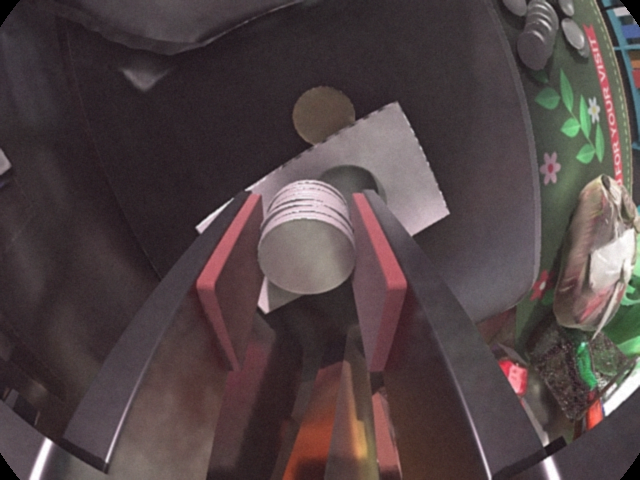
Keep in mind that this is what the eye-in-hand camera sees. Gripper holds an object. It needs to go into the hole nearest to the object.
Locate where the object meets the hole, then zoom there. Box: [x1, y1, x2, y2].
[180, 70, 440, 330]
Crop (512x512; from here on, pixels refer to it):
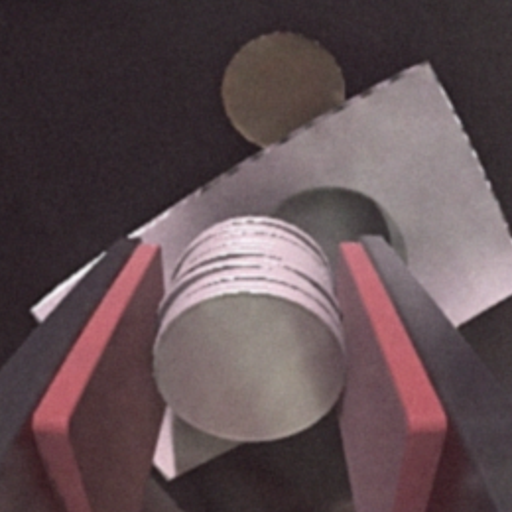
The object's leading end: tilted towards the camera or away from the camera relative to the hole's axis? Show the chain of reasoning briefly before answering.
Leading end at [252, 289]
20 mm back along its center line: [247, 368]
If it were straight, that would be at [248, 337]
The difference has a component of 31.3 px away from the camera
At about 7.3 px/mm, that's 31.3 / 7.3 = 4.3 mm
Its rear end leans asin(4.3 / 20) = 12° that way, so its leading end points towards the camera
=> Towards
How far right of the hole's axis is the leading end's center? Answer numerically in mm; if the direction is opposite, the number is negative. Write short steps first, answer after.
Leading end at [252, 289], hole at [329, 265]
Gap along the axis ≈ 7.2 mm
Pushed straight in, it lands at [253, 276]
Its miss has a component of 77.2 px left
Scale that way ≈ 5.82 px/mm
Offset = 77.2 / 5.82 = 13.3 mm
=> -13.3
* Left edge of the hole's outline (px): [249, 280]
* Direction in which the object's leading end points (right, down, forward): [-0.01, -0.58, 0.82]
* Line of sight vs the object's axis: 30°
